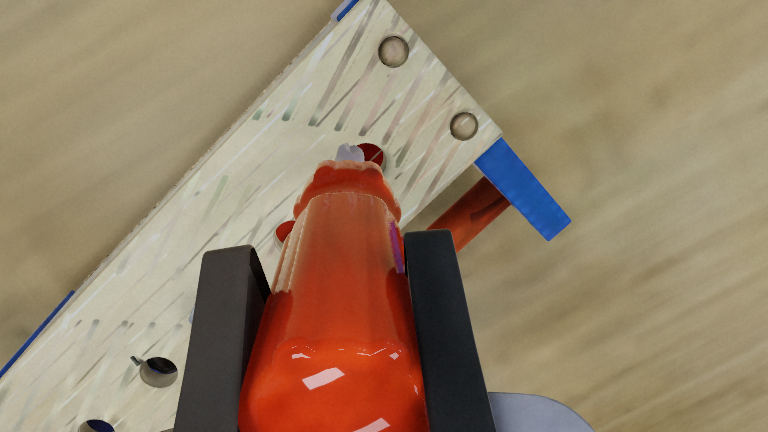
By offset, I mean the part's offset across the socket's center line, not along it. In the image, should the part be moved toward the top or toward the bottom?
Bottom
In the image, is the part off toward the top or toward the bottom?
Top
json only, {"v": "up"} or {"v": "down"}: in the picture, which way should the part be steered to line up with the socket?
{"v": "down"}
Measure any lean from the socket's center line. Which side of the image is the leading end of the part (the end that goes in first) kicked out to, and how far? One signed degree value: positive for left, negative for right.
-3°
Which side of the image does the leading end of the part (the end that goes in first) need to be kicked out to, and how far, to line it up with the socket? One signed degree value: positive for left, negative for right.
3°
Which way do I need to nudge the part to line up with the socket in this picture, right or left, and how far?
Right, 6.8 mm
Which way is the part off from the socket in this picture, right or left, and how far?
Left, 6.8 mm
